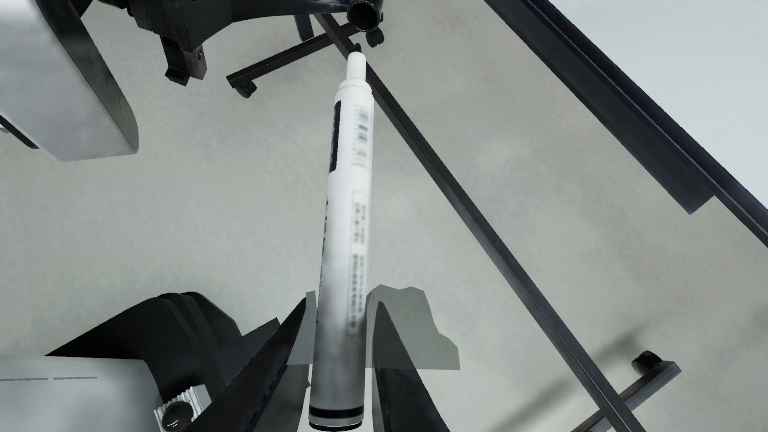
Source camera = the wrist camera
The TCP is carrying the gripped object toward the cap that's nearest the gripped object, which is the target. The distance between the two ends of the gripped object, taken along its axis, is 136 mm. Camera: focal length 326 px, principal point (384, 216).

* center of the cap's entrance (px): (363, 17)
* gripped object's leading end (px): (357, 43)
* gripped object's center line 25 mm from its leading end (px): (354, 94)
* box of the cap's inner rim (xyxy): [349, 3, 376, 29]
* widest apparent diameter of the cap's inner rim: 29 px
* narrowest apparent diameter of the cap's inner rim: 25 px
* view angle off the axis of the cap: 37 deg
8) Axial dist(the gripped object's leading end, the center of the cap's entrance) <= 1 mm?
no
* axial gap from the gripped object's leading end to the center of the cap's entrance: 13.6 mm
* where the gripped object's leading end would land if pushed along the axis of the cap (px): (363, 21)
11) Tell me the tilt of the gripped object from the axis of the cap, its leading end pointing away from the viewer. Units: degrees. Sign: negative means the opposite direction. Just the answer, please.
-3
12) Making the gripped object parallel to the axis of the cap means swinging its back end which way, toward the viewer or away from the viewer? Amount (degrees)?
3 deg toward
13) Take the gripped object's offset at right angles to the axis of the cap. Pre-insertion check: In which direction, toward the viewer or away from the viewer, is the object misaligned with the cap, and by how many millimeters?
Away from the viewer, 1.8 mm
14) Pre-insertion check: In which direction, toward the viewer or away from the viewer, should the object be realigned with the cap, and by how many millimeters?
Toward the viewer, 1.8 mm
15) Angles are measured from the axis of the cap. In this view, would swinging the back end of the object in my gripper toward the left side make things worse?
No
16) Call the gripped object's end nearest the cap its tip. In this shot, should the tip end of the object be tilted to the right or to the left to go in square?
It should be tilted to the right.
